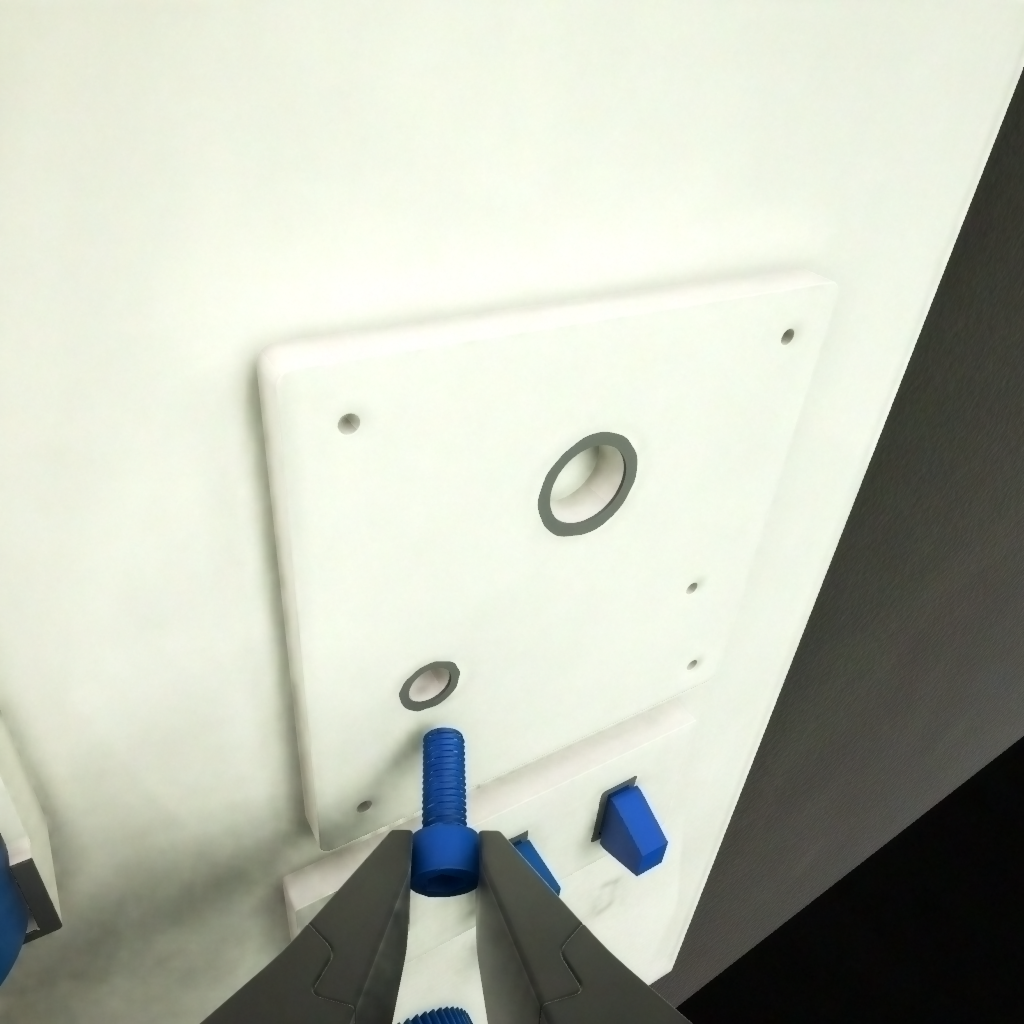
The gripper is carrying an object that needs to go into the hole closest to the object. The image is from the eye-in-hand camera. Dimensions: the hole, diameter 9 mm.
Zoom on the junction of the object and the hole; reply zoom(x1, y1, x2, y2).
zoom(370, 600, 670, 900)
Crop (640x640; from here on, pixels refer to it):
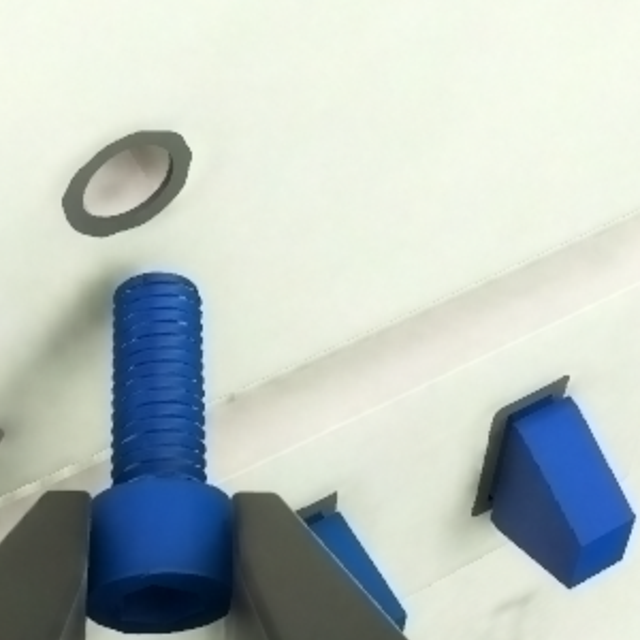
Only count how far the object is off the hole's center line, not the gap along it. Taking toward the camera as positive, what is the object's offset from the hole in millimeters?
-9 mm
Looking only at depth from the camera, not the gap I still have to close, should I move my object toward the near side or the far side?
Toward the near side.
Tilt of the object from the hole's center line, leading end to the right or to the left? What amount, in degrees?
28° right
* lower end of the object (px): [157, 295]
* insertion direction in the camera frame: [-0.51, -0.53, 0.68]
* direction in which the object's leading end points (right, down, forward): [-0.07, -0.70, 0.71]
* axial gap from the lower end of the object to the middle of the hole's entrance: 5 mm
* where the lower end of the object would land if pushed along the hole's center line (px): [131, 254]
